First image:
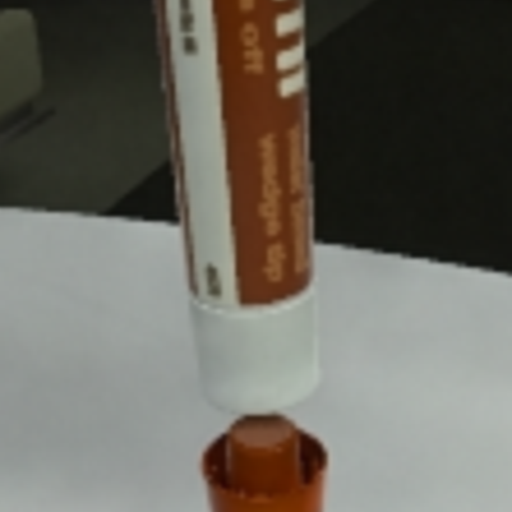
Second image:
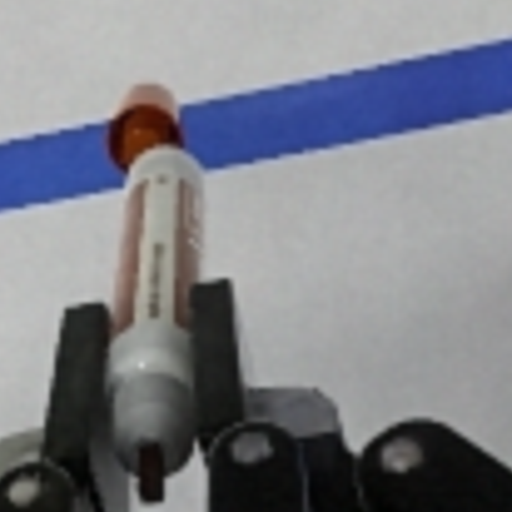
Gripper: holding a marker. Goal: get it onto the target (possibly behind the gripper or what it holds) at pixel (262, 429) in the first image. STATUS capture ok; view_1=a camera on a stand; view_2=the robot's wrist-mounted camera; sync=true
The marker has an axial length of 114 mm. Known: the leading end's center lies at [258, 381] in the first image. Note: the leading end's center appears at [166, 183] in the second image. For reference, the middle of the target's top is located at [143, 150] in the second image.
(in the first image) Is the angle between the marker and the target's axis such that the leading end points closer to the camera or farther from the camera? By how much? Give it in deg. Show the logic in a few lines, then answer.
If it were straight, the marker would be seen about 56° from end-on
It's seen about 57° from end-on
Its tail end leans 57 - 56 = 1° farther from the camera, so its leading end points closer to the camera
So: closer, 1 degree
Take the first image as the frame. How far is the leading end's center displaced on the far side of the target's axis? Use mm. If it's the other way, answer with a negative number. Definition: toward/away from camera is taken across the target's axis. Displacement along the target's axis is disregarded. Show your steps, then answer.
The first image: leading end at [258, 381], target at [262, 429]
The second image: leading end at [166, 183], target at [143, 150]
Let g be the gap along the axis, d the offset away from the first image's camera, and s the offset to the right in the first image
s ≈ -0.2 mm
In the first image it looks 7.0 mm out along the axis: 0.81 g + 0.59 d = 7.0
In the second image it looks 6.2 mm across the axis (right is positive): 0.71 d - 0.7 s = 6.2
Solving: g = 2.4 mm, d = 8.5 mm
So: 8.5
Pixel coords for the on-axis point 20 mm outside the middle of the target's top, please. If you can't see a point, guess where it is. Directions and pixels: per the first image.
[255, 305]
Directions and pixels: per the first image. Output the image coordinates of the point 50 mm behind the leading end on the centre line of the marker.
[232, 44]
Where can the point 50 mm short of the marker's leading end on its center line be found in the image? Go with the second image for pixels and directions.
[161, 283]
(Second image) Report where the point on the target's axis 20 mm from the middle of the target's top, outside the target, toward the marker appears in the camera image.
[138, 183]
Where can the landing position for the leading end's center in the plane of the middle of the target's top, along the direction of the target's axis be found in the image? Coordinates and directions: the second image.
[166, 179]
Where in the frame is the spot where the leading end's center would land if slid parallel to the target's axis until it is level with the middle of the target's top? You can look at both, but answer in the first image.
[259, 395]
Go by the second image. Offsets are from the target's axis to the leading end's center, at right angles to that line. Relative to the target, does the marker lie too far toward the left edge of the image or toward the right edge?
It lies too far toward the right edge.
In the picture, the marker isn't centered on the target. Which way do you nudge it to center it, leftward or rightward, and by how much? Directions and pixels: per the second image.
Leftward, 6.0 mm
